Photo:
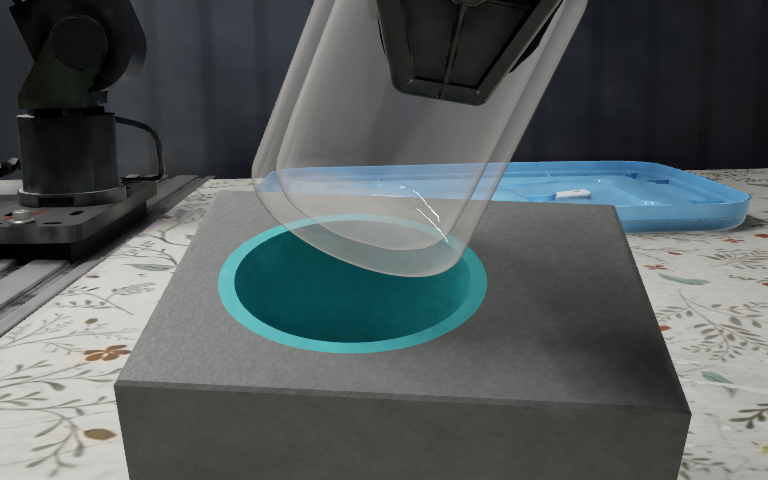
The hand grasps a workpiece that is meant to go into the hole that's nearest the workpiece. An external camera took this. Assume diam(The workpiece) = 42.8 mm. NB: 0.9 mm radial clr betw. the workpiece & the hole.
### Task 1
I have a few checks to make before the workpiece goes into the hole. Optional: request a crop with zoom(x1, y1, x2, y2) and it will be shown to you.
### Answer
zoom(170, 10, 570, 410)
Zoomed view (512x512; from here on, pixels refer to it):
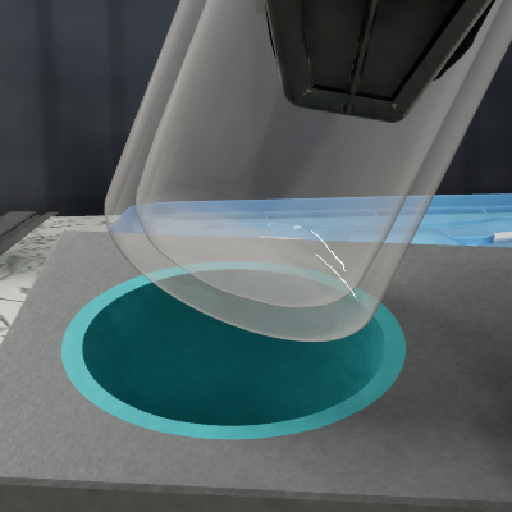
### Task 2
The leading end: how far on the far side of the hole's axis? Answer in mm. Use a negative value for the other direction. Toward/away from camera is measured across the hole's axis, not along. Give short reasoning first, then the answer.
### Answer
Leading end at (232, 275), hole at (234, 338)
Gap along the axis ≈ 8.1 mm
Pushed straight in, it lands at (233, 322)
Its miss has a component of 15.9 px further from the camera
Scale that way ≈ 3.38 px/mm
Offset = 15.9 / 3.38 = 4.7 mm
Answer: 4.7
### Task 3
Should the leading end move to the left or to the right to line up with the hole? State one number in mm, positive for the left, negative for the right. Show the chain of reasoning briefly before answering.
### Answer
Leading end at (232, 275), hole at (234, 338)
Gap along the axis ≈ 8.1 mm
Pushed straight in, it lands at (233, 322)
Its miss has a component of 1.1 px to the left
Scale that way ≈ 6.68 px/mm
Offset = 1.1 / 6.68 = 0.2 mm
Answer: -0.2
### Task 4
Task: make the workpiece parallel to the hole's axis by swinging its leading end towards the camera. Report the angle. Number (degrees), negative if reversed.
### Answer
-5
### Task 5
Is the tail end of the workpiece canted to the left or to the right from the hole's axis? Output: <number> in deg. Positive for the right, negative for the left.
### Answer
22
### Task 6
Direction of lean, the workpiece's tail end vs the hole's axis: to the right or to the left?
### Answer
Right
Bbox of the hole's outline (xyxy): [82, 269, 385, 425]
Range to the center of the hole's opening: 16.7 cm
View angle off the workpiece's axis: 69°
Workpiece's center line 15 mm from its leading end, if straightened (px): (232, 181)
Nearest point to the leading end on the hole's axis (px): (234, 290)
